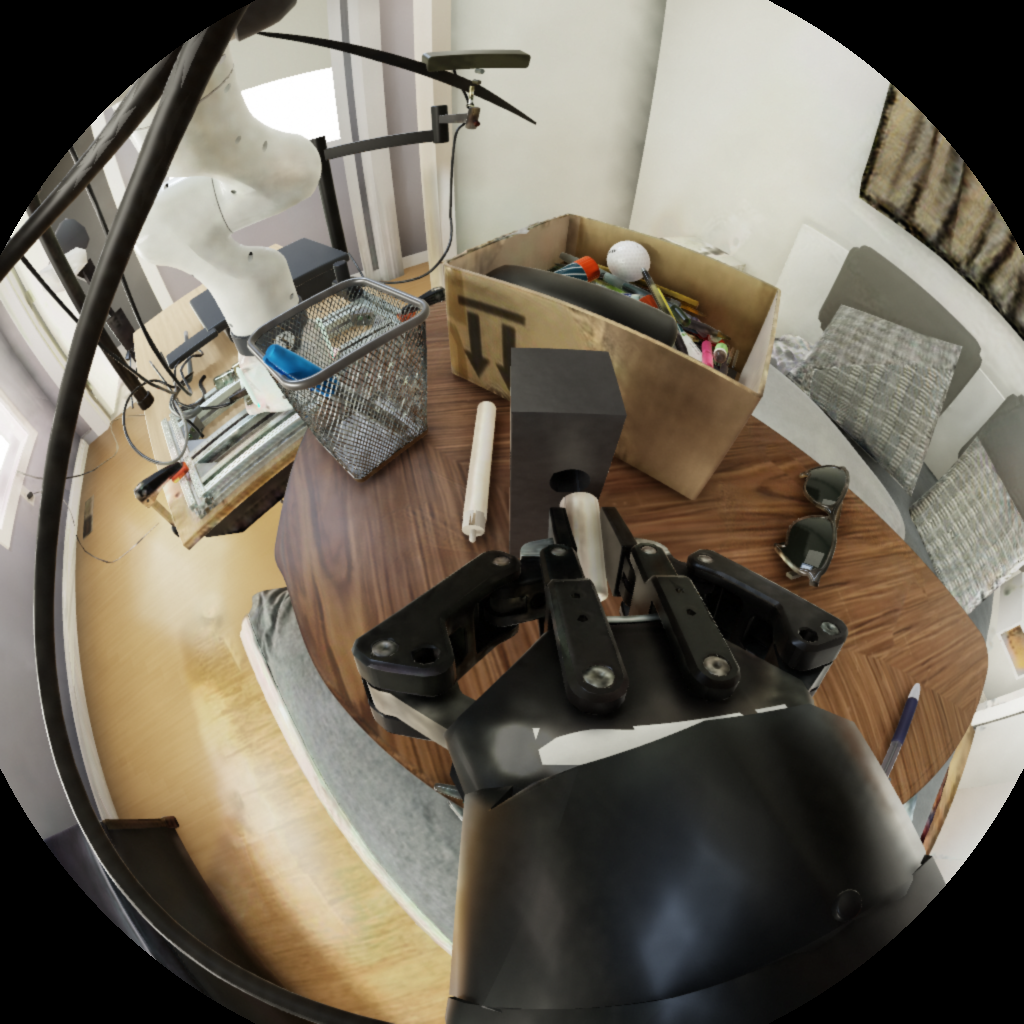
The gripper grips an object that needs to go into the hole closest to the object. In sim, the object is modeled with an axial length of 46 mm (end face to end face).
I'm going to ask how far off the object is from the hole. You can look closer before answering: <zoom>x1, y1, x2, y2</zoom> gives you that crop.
<zoom>500, 430, 680, 610</zoom>
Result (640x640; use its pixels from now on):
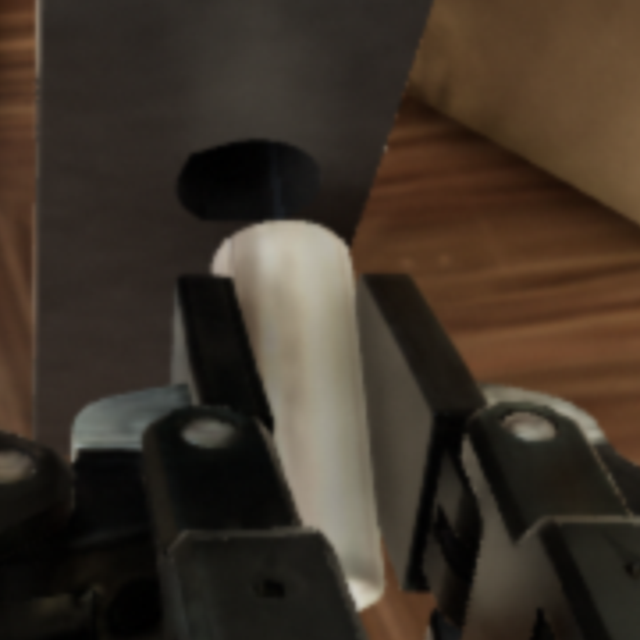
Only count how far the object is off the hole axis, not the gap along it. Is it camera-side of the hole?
No.
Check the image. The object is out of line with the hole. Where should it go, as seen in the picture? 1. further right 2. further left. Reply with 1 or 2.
2
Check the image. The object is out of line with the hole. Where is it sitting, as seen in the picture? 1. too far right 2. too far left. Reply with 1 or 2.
1
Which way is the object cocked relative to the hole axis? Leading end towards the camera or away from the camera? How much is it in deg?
towards, 1 degree
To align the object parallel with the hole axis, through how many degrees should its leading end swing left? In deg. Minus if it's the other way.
0
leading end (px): (277, 253)
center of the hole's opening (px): (247, 183)
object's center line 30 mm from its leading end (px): (297, 472)
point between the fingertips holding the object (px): (288, 354)
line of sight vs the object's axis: 58 degrees
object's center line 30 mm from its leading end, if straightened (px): (299, 470)
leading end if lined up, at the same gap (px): (251, 230)
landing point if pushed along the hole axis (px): (272, 207)
